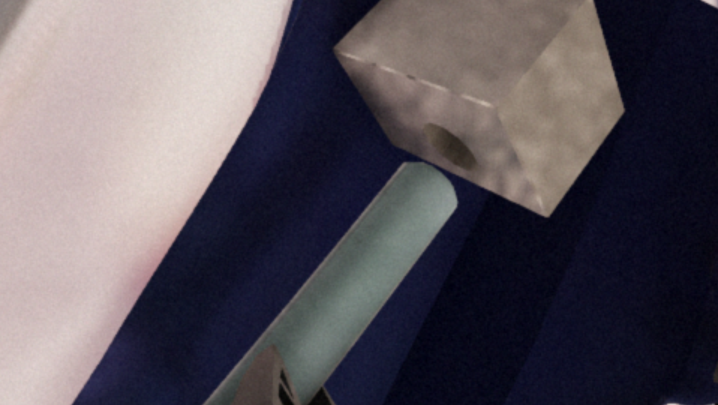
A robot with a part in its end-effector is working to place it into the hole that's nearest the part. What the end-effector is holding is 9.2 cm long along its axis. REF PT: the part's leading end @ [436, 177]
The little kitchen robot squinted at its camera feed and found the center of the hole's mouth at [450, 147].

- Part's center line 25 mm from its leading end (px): [376, 252]
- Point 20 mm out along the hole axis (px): [403, 203]
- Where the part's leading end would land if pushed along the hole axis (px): [457, 151]
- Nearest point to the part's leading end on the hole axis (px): [429, 172]
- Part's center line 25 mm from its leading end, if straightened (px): [375, 251]
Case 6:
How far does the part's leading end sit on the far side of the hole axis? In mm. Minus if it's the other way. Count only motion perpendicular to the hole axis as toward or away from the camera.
-0.8
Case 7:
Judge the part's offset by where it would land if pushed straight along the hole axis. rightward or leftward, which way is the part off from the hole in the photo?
rightward
